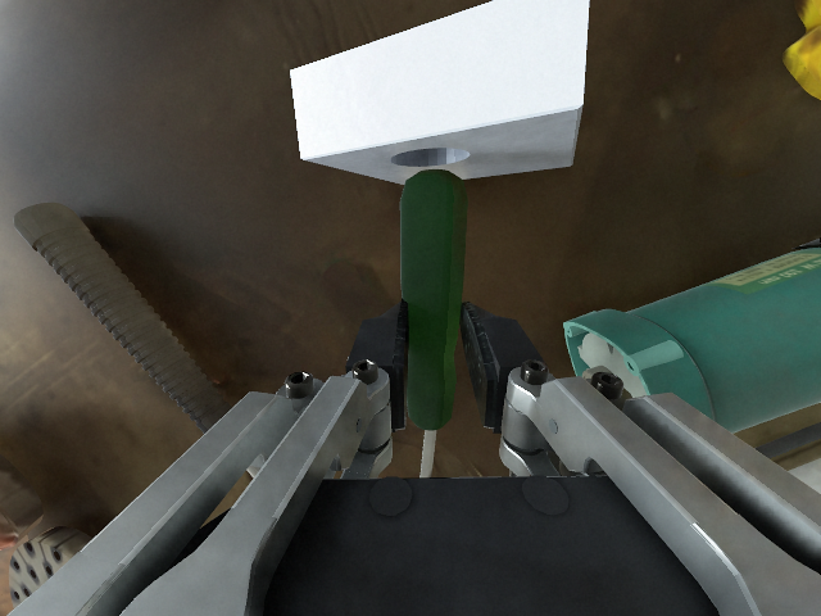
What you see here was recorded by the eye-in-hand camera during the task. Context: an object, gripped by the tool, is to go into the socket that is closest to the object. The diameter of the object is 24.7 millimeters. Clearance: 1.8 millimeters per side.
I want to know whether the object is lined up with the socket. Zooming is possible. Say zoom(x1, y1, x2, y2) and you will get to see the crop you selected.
zoom(270, 60, 600, 390)
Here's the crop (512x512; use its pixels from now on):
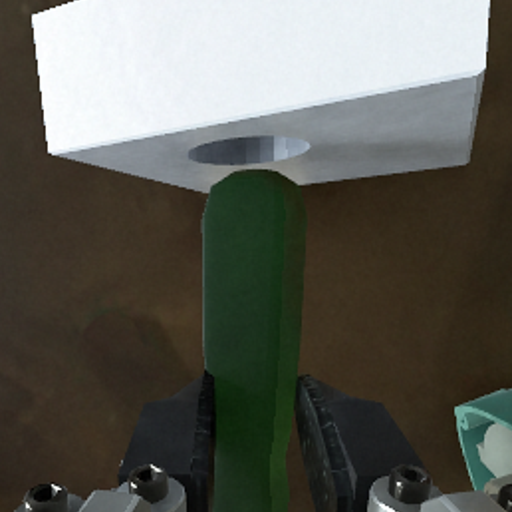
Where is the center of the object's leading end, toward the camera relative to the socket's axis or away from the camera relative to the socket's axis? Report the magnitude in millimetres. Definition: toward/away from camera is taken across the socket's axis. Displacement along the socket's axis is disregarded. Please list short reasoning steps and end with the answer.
Leading end at (256,174), socket at (247,152)
Gap along the axis ≈ 4.8 mm
Pushed straight in, it lands at (255,152)
Its miss has a component of 0.5 px away from the camera
Scale that way ≈ 0.96 px/mm
Offset = 0.5 / 0.96 = 0.5 mm
Final answer: 0.5 mm away
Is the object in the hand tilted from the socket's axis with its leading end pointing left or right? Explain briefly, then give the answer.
Leading end at (256,174)
50 mm back along its center line: (248,386)
If it were straight, that would be at (263,384)
The difference has a component of 15.7 px left
At about 3.96 px/mm, that's 15.7 / 3.96 = 4.0 mm
Its back end leans asin(4.0 / 50) = 5° that way, so its leading end points right
Final answer: right
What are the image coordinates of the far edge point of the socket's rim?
(248,164)
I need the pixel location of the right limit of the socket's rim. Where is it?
(310,147)
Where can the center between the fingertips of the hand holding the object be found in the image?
(254,383)
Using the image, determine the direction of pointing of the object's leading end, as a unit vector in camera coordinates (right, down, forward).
[0.03, -0.98, -0.18]
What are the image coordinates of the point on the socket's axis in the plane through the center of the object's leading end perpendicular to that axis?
(248,174)
